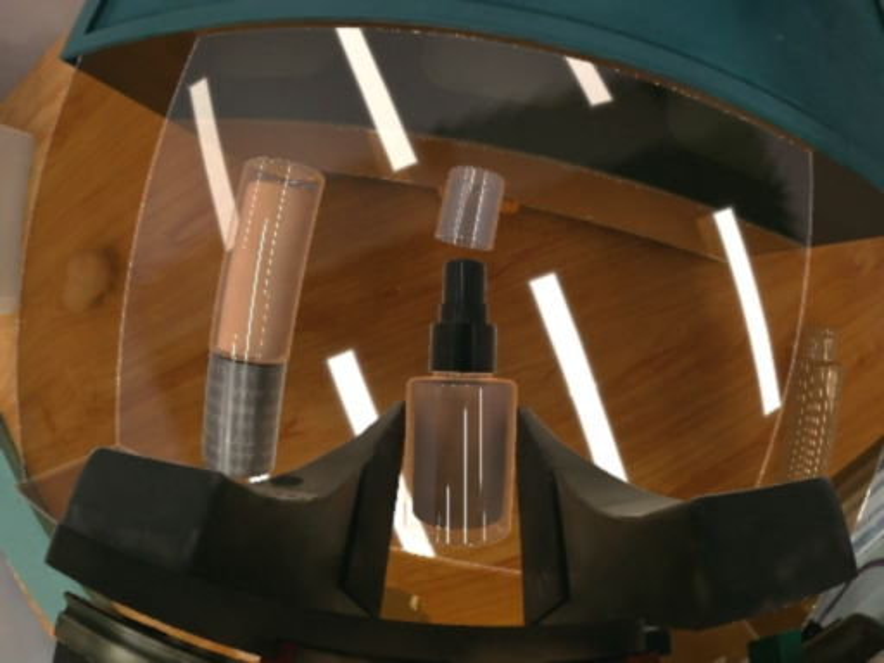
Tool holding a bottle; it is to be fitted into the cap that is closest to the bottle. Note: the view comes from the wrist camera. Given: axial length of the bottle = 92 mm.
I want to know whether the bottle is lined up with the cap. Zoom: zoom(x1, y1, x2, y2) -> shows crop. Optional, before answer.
zoom(320, 170, 570, 420)
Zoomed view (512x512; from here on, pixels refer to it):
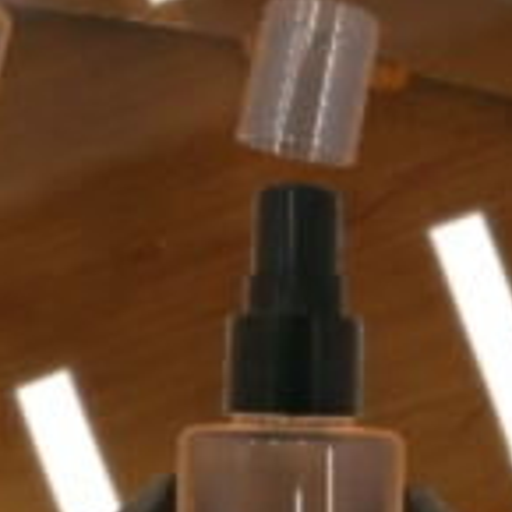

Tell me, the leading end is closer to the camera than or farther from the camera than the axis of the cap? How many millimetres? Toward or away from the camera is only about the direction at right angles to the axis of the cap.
Unclear from this view: somewhere between 2.0 mm farther and 19.0 mm farther. I'd look again from closer, or from another side.

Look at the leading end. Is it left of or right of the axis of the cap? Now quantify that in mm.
right, 1.9 mm

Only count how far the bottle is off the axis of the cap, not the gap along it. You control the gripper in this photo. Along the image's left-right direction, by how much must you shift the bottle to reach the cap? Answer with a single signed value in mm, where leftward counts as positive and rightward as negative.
+1.9 mm

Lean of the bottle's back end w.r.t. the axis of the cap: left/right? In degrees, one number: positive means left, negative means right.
-10

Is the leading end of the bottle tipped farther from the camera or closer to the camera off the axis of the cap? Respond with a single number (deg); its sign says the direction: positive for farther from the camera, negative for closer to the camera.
10

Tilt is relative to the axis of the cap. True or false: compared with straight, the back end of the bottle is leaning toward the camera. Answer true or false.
true

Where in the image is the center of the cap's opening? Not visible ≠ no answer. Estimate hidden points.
[294, 150]

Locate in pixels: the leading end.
[297, 193]

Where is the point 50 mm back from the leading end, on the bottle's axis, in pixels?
[290, 492]

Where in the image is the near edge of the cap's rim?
[296, 142]

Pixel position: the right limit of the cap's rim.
[348, 161]

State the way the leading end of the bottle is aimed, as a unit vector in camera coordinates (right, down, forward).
[0.03, -0.99, 0.11]

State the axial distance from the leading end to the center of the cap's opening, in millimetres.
6.2 mm

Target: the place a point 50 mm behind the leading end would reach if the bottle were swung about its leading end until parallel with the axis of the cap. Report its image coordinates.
[236, 478]

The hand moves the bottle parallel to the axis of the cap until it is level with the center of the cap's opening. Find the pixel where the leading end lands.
[304, 158]
